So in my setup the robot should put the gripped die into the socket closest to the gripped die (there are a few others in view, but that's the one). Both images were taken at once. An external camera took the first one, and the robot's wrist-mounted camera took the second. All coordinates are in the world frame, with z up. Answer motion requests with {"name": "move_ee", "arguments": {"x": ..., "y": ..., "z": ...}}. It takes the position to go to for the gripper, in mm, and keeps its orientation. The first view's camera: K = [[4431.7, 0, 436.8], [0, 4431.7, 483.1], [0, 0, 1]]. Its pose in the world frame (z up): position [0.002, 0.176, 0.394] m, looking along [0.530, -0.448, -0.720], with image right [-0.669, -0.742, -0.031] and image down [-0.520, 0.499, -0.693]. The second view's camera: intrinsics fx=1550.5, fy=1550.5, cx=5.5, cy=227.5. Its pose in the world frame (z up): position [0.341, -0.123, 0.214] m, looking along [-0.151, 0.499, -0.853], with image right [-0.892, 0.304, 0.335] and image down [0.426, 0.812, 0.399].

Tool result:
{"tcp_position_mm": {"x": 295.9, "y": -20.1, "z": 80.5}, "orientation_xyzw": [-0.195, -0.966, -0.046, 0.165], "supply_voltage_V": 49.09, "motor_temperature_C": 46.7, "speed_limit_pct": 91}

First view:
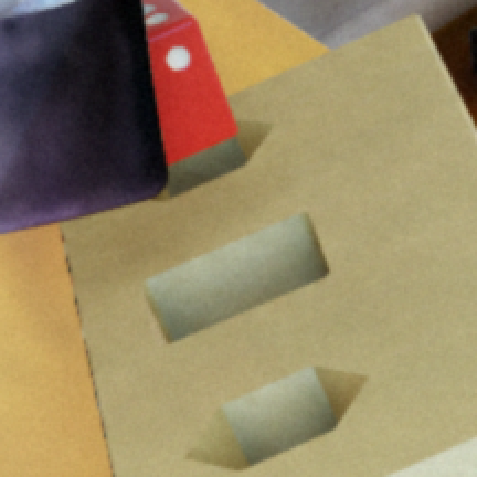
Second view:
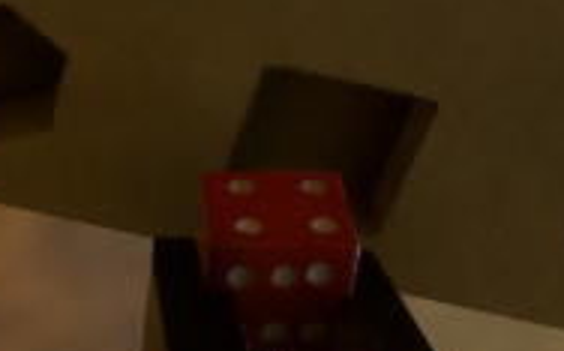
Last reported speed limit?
91%
